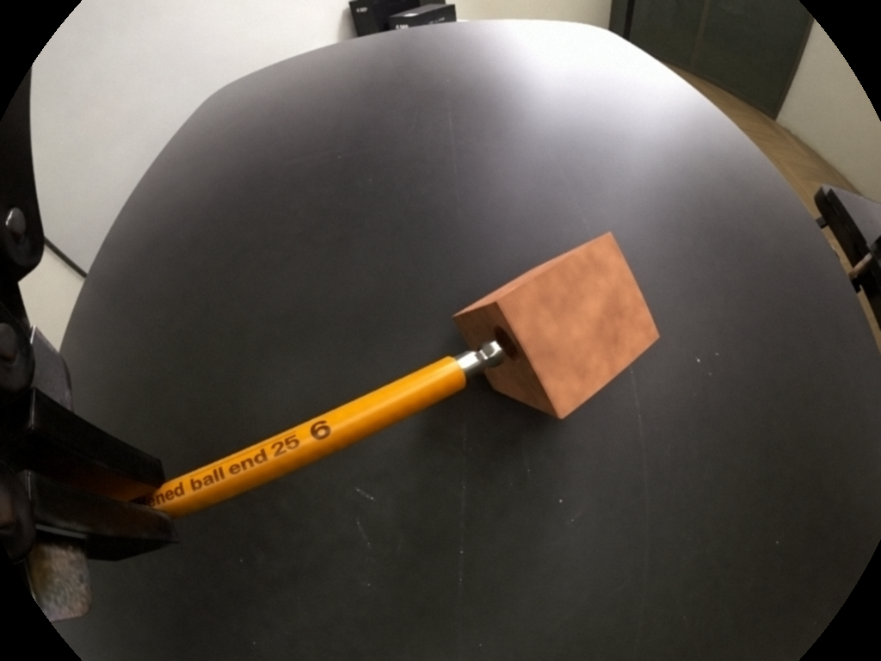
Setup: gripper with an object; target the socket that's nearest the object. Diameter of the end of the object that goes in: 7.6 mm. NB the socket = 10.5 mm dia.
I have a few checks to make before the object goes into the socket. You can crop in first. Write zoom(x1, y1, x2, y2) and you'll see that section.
zoom(390, 270, 550, 430)
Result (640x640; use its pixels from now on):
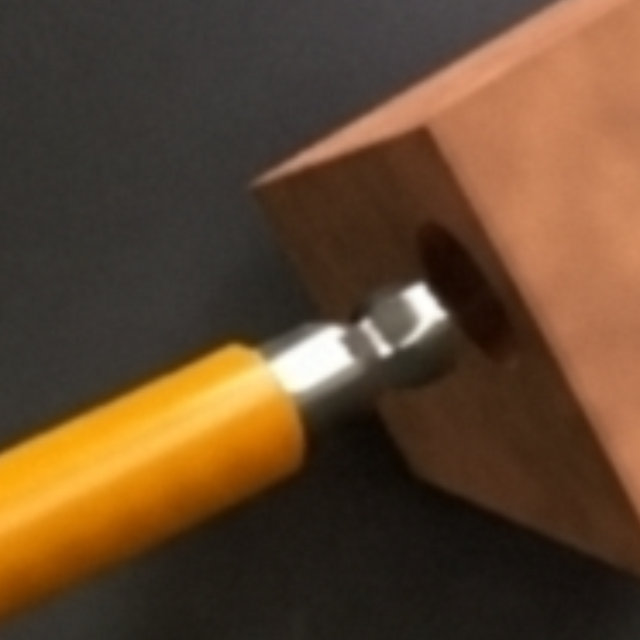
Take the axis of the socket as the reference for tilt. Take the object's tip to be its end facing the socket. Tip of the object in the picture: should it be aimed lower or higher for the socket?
higher
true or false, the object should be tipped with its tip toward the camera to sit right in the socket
true
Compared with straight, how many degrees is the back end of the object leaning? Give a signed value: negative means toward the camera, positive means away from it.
-13.8°
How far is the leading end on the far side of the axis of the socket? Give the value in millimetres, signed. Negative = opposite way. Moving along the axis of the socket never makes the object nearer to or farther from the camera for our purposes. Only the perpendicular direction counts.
-3.6
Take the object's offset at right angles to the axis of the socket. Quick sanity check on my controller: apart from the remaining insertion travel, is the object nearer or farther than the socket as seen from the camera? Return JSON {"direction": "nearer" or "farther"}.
{"direction": "nearer"}
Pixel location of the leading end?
(437, 319)
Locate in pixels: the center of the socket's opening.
(465, 294)
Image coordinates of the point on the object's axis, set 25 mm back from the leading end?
(44, 515)
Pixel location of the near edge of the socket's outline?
(488, 279)
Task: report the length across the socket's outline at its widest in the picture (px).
174 px
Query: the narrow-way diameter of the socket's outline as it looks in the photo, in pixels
50 px
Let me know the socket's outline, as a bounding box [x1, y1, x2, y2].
[415, 218, 518, 368]
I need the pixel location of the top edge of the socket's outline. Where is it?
(418, 220)
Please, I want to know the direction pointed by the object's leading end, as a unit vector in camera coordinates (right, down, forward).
[0.85, -0.37, 0.36]
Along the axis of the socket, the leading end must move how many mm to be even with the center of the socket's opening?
3.3 mm
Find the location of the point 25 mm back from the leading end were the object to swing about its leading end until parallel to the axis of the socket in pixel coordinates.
(59, 554)
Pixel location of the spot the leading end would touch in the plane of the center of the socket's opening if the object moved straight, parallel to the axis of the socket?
(484, 289)
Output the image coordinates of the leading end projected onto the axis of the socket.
(420, 323)
